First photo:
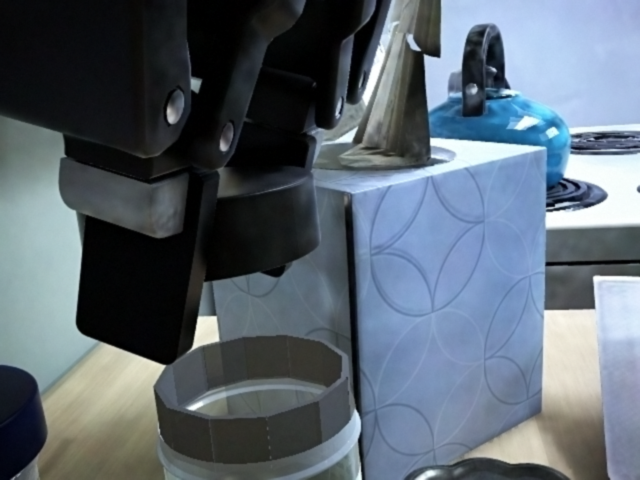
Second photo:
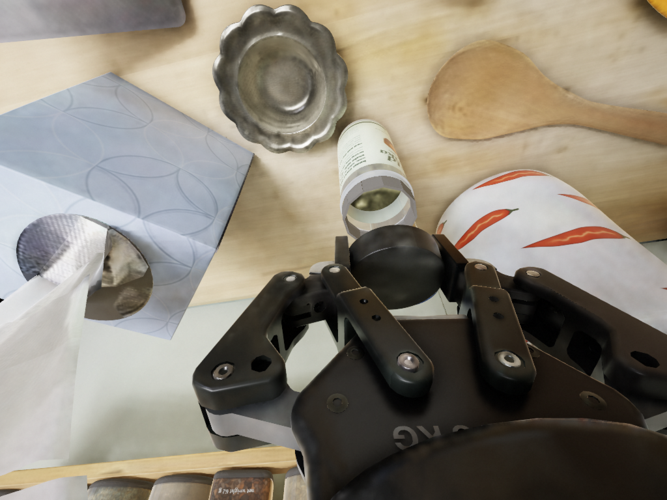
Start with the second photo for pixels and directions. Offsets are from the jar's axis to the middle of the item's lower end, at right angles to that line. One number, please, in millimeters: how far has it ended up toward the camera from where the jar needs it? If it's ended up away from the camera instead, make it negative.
-7.6 mm

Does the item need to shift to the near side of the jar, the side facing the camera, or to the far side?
near
